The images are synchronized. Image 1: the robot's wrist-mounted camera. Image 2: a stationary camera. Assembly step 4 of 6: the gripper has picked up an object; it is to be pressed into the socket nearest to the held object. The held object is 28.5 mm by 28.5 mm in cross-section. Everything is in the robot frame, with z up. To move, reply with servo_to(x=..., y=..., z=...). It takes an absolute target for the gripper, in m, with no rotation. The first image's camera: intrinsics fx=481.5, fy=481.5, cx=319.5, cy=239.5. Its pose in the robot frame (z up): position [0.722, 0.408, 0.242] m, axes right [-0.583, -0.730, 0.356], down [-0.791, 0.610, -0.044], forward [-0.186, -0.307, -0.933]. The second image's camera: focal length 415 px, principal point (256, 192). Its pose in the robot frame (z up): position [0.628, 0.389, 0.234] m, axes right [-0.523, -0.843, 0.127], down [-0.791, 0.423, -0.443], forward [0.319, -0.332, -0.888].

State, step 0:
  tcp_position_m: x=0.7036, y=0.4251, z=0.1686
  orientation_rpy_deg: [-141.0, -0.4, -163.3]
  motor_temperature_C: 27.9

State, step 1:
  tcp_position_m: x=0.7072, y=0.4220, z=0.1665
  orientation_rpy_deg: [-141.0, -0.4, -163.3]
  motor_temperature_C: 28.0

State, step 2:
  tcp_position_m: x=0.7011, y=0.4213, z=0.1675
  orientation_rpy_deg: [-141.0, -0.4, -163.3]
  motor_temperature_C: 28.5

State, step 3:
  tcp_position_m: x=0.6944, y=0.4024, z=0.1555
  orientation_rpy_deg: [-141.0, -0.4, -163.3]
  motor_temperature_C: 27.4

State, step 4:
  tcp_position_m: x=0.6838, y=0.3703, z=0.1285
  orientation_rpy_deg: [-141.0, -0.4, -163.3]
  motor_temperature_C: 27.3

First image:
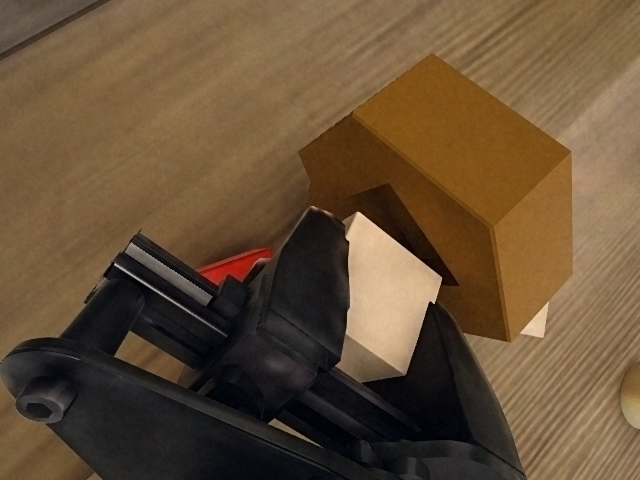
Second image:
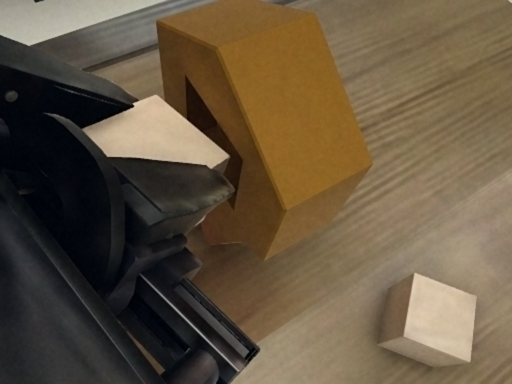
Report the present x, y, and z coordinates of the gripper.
x=0.6838, y=0.3703, z=0.1285

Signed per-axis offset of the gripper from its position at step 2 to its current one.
x=-0.0173, y=-0.0510, z=-0.0390

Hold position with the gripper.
servo_to(x=0.6838, y=0.3703, z=0.1285)

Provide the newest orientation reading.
[-141.0, -0.4, -163.3]
